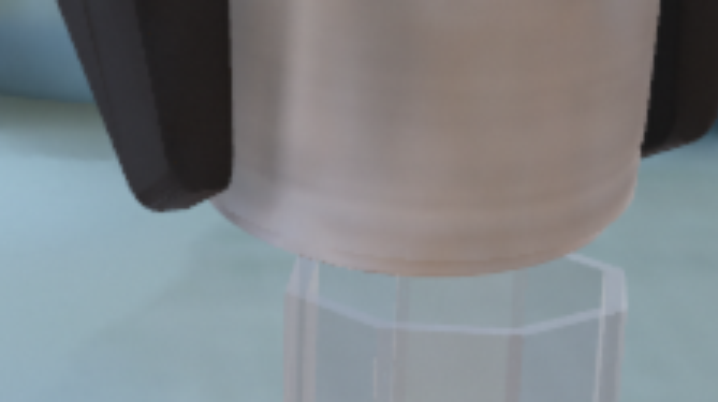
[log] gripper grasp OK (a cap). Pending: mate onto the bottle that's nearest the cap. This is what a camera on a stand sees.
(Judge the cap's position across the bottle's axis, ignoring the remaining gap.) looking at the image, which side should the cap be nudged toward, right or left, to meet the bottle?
right
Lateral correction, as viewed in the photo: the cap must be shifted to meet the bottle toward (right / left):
Right
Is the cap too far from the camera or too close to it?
Too close to the camera, by 2.1 mm.
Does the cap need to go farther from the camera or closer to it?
Farther from the camera, by 2.1 mm.
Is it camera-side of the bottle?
Yes.
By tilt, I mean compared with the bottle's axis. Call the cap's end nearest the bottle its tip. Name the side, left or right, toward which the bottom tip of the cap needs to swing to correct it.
right
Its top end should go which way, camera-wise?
Away from the camera.
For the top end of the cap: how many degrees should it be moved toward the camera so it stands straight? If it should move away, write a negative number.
-9°
